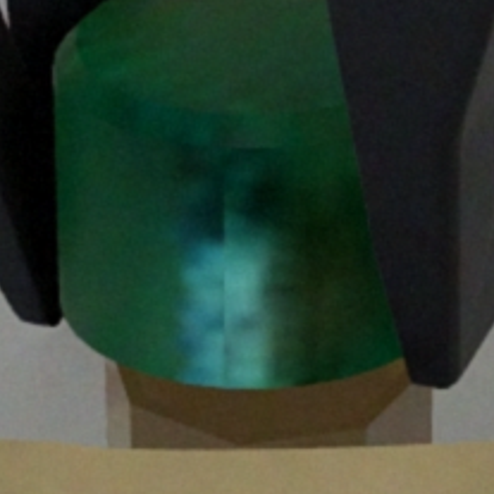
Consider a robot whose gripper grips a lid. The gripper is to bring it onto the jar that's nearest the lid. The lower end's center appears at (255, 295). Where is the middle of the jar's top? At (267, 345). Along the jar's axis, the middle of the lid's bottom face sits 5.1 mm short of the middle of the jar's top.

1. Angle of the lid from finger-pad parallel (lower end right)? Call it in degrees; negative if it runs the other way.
0

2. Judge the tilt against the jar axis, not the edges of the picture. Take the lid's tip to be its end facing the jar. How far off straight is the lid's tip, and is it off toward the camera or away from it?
9°, toward the camera

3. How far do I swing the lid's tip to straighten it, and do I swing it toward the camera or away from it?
9°, away from the camera

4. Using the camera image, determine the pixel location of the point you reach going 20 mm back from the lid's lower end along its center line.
(249, 70)

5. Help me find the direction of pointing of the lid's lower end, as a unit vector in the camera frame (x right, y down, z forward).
[0.05, 0.90, 0.43]

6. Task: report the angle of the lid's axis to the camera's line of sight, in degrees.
62 degrees

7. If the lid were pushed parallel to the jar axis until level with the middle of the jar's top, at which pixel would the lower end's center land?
(256, 345)
